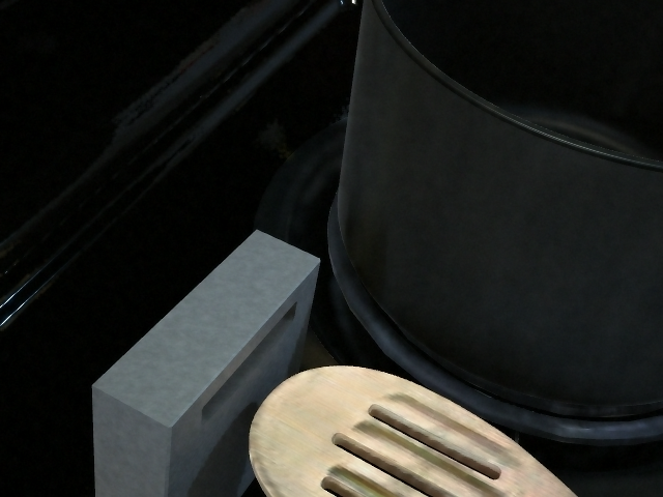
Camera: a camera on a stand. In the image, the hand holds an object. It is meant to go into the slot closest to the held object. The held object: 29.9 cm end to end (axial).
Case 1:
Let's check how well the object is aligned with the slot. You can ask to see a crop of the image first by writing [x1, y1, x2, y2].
[80, 127, 450, 497]
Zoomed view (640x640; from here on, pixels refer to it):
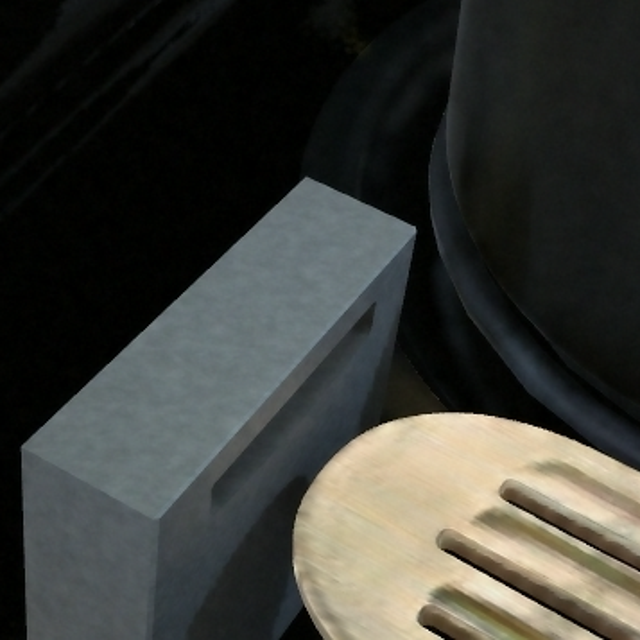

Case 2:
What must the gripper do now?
Shift the object 8.0 mm toward the top of the picture and 8.0 mm toward the viewer. Then slide it straight in.
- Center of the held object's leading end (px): (320, 478)
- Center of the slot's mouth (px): (297, 407)
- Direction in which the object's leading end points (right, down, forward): [-0.88, -0.39, 0.28]
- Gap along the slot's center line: 6.1 mm
